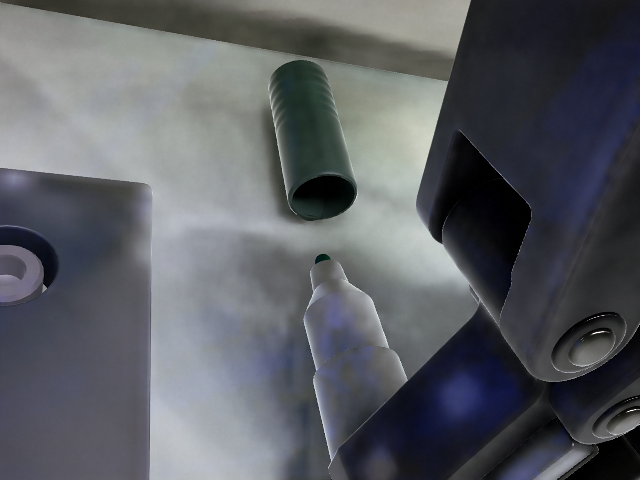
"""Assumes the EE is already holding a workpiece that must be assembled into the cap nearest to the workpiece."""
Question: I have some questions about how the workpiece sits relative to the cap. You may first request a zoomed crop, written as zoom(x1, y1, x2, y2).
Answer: zoom(170, 130, 410, 370)
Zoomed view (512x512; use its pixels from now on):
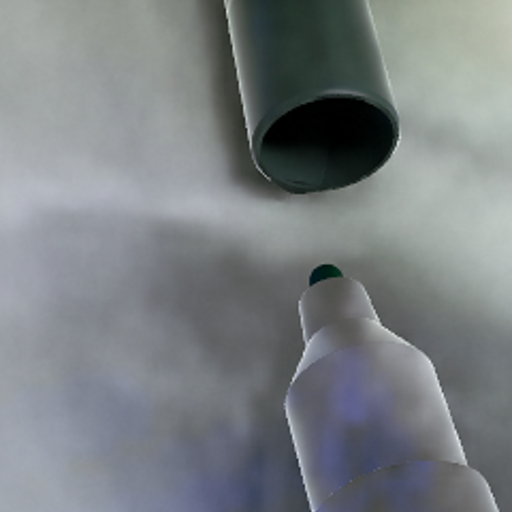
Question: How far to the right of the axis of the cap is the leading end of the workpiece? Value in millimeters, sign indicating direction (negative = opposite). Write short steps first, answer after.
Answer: Leading end at (323, 269), cap at (327, 144)
Gap along the axis ≈ 16.8 mm
Pushed straight in, it lands at (298, 149)
Its miss has a component of 29.2 px to the left
Scale that way ≈ 8.94 px/mm
Offset = 29.2 / 8.94 = 3.3 mm
Final answer: -3.3
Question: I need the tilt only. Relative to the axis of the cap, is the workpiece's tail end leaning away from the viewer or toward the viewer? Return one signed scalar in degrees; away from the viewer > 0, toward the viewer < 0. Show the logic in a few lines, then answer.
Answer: If it were straight, the workpiece would be seen about 54° from end-on
It's seen about 50° from end-on
Its tail end leans 54 - 50 = 4° toward the viewer, so its leading end points away from the viewer
Final answer: -4
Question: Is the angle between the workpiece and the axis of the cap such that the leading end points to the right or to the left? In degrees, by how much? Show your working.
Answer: Leading end at (323, 269)
20 mm back along its center line: (369, 423)
If it were straight, that would be at (356, 435)
The difference has a component of 15.1 px to the right
At about 10.43 px/mm, that's 15.1 / 10.43 = 1.4 mm
Its tail end leans asin(1.4 / 20) = 4° that way, so its leading end points to the left
Final answer: Left, 4 degrees
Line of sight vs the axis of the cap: 49 degrees
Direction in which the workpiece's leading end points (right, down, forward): [-0.22, -0.72, 0.66]
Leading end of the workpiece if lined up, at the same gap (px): (353, 263)
